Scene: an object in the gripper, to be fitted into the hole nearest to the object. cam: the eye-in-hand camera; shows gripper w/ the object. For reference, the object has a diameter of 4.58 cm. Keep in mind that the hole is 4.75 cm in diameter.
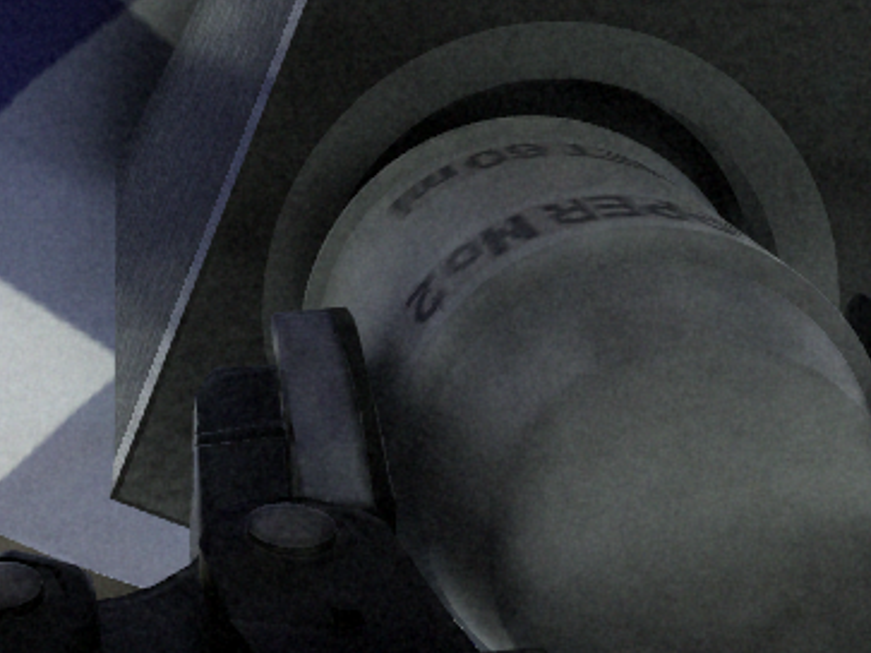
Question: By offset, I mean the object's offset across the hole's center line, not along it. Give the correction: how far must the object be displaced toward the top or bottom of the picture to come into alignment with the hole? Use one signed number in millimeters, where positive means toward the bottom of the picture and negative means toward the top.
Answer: -3 mm
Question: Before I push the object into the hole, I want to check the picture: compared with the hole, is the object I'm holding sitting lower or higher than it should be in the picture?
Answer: lower
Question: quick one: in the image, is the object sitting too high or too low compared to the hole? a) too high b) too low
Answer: b
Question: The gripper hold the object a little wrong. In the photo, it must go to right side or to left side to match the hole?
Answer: Right side
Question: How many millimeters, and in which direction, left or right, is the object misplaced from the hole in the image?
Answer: 3 mm, left
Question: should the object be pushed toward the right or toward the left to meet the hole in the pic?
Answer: toward the right
